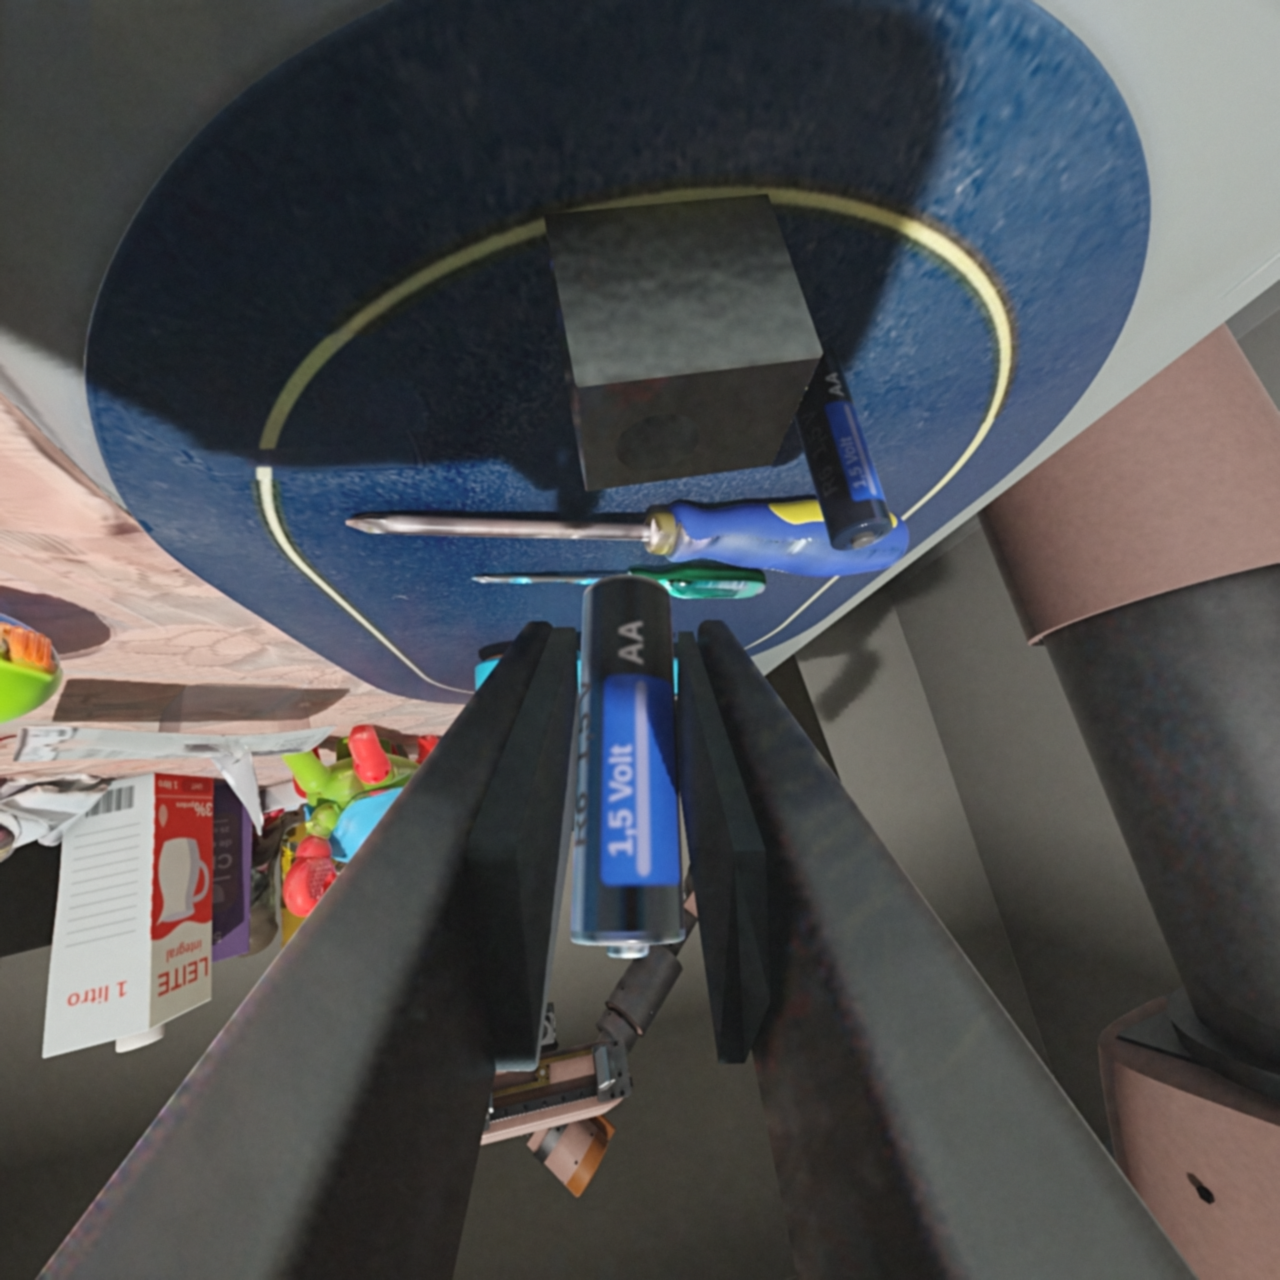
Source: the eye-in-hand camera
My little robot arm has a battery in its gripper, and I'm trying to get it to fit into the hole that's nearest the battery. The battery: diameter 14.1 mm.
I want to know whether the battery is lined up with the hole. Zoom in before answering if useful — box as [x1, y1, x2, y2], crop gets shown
[290, 280, 1010, 1000]
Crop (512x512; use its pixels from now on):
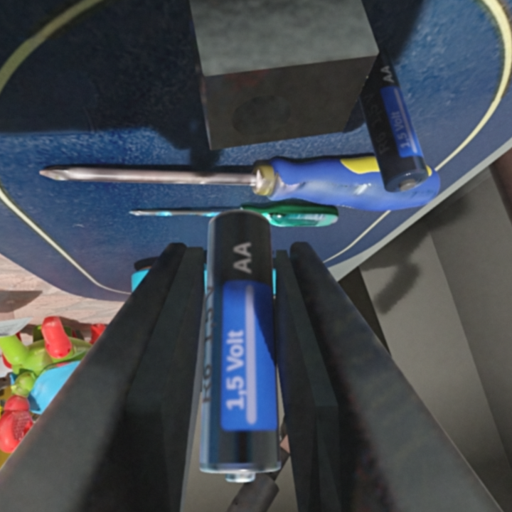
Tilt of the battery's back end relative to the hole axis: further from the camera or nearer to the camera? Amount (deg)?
nearer, 10 deg
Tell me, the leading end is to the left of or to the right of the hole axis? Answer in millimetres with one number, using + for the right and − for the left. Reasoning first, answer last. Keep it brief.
Leading end at x=239, y=224, hole at x=261, y=116
Gap along the axis ≈ 29.8 mm
Pushed straight in, it lands at x=218, y=113
Its miss has a component of 41.7 px to the left
Scale that way ≈ 3.96 px/mm
Offset = 41.7 / 3.96 = 10.5 mm
=> -10.5
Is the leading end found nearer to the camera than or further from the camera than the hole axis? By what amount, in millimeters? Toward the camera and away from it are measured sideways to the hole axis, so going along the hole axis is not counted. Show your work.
Leading end at x=239, y=224, hole at x=261, y=116
Gap along the axis ≈ 29.8 mm
Pushed straight in, it lands at x=218, y=113
Its miss has a component of 12.9 px nearer to the camera
Scale that way ≈ 2.46 px/mm
Offset = 12.9 / 2.46 = 5.2 mm
=> nearer, 5.2 mm
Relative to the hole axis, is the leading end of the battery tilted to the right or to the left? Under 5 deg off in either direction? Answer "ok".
right
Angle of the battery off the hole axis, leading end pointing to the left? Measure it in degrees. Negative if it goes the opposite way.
-9
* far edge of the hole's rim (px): x=263, y=133
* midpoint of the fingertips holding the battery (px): x=239, y=296
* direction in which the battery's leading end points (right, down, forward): [-0.01, -0.90, 0.43]
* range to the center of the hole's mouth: 10.7 cm
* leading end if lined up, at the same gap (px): x=285, y=222
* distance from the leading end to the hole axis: 11.8 mm
